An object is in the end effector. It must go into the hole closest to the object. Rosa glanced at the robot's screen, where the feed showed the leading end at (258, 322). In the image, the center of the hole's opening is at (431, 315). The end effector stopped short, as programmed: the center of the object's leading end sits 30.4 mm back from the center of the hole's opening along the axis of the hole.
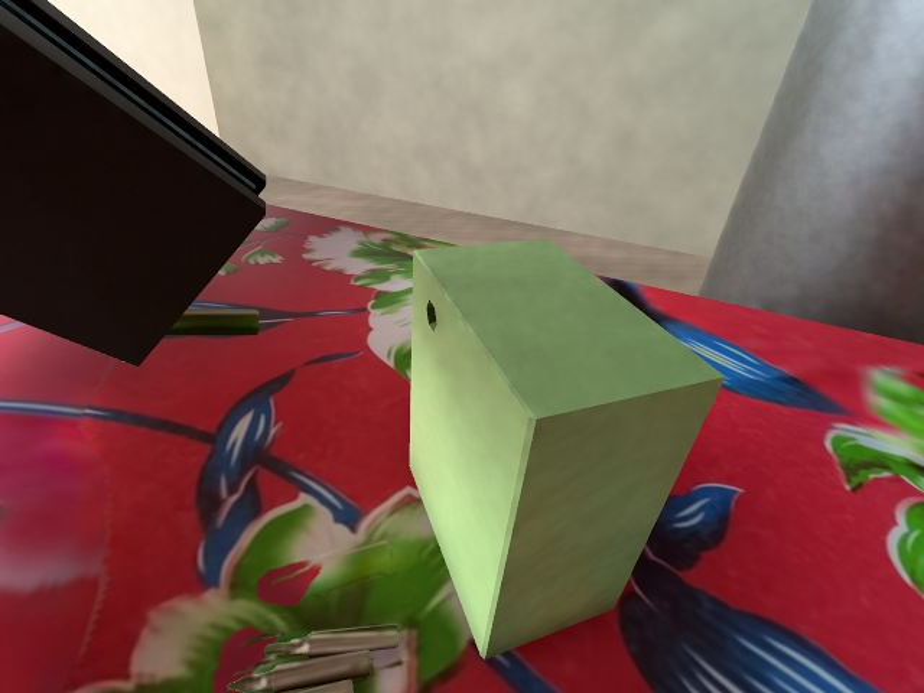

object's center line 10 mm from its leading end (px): (190, 321)
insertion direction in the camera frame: [0.93, -0.15, 0.33]
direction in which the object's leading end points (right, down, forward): [0.91, -0.01, 0.41]
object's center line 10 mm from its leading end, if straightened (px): (192, 330)
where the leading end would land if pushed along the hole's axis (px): (430, 301)
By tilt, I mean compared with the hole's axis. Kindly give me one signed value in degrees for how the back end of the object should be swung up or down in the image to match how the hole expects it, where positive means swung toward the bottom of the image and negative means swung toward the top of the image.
+8°
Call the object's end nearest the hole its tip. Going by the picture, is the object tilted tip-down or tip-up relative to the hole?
tip-down
